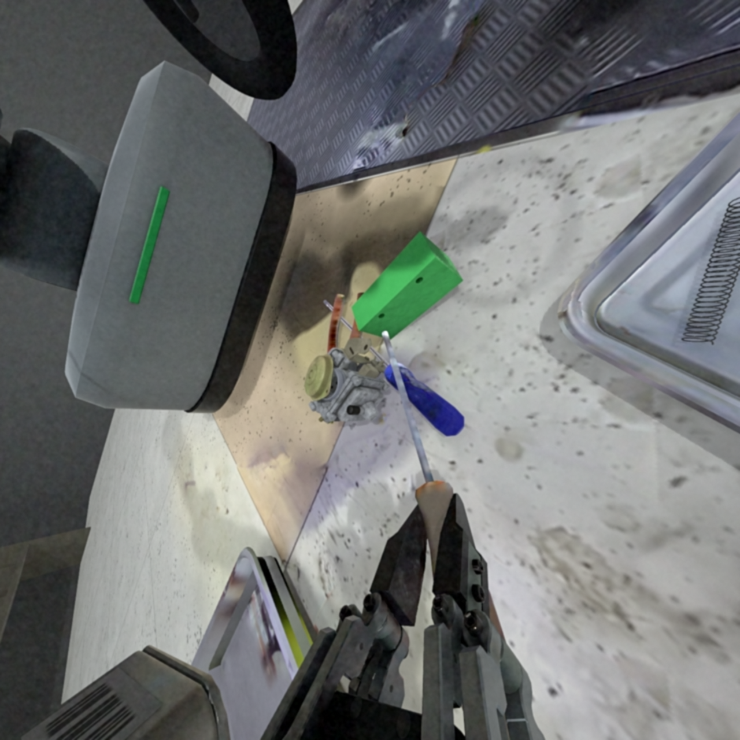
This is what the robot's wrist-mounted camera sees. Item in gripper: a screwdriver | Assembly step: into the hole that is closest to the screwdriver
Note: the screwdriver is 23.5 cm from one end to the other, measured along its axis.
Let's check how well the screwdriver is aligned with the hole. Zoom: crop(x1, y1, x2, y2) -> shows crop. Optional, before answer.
crop(320, 290, 420, 390)
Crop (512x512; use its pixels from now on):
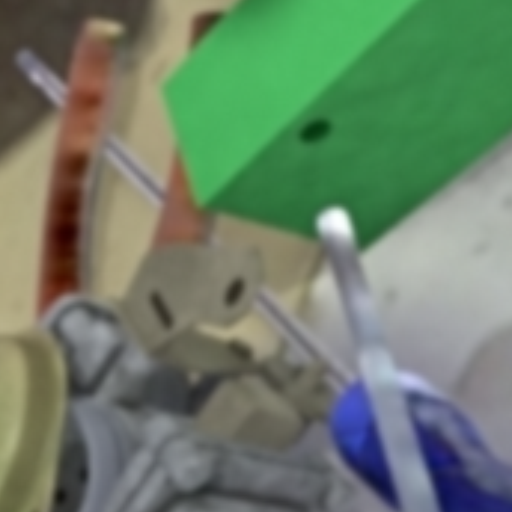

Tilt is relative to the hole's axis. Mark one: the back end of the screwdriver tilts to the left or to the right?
left

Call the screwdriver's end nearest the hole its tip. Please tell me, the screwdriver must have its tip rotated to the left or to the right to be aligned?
To the left.

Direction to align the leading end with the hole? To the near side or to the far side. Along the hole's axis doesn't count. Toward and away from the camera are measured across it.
Far side

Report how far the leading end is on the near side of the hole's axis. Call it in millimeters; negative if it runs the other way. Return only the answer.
8

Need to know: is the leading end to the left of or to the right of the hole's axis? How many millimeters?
3 mm left

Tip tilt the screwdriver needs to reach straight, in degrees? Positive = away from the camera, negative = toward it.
-8.6°

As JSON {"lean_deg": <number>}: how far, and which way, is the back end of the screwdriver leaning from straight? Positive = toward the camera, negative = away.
{"lean_deg": 8.6}

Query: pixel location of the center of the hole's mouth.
[315, 131]

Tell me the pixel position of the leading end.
[331, 216]

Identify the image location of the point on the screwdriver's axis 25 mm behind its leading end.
[360, 320]

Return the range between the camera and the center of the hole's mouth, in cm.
24.8 cm

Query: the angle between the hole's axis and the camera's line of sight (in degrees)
54.0

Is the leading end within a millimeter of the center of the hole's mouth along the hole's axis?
No

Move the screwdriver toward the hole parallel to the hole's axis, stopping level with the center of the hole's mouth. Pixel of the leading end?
[292, 113]
